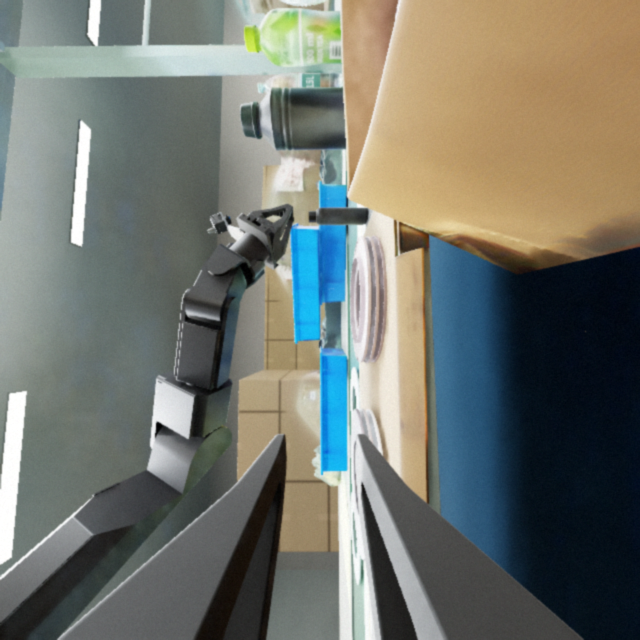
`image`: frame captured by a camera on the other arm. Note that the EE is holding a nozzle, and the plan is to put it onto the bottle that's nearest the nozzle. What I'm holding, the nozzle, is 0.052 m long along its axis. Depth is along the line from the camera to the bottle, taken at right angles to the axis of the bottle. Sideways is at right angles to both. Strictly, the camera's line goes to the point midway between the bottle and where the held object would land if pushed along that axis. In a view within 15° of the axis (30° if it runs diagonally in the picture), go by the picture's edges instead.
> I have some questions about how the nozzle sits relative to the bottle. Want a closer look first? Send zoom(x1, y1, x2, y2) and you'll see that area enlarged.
zoom(240, 180, 340, 280)
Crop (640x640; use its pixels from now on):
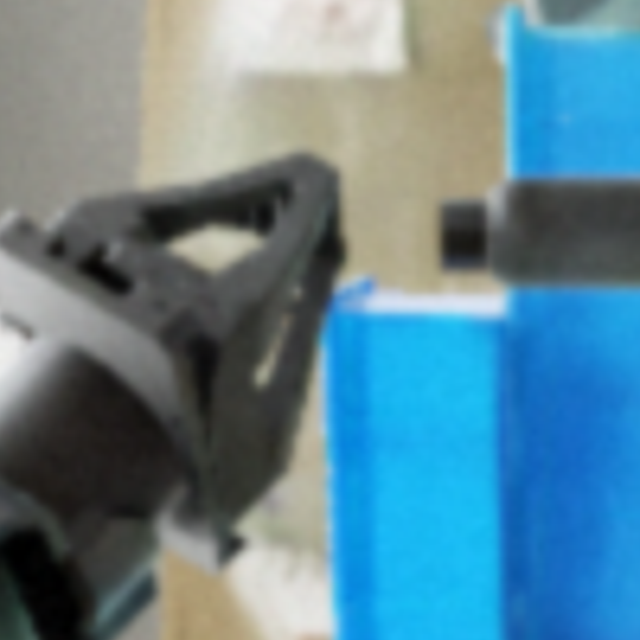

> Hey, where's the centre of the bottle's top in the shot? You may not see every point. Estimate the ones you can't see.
(440, 235)

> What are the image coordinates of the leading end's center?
(338, 213)

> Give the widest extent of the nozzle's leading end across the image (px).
93 px

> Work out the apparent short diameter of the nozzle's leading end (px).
7 px

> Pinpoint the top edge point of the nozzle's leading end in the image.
(336, 166)

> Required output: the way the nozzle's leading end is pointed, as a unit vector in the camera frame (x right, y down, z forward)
[1.00, -0.01, 0.01]

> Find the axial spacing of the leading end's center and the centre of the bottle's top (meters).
0.030 m

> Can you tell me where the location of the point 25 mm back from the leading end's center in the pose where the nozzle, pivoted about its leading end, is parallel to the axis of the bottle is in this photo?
(254, 214)

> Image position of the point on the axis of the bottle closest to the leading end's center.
(338, 236)

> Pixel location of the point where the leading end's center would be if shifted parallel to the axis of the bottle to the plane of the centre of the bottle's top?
(439, 212)

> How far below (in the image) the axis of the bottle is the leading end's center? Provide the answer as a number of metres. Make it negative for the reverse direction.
-0.006

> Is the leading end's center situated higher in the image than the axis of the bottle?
yes
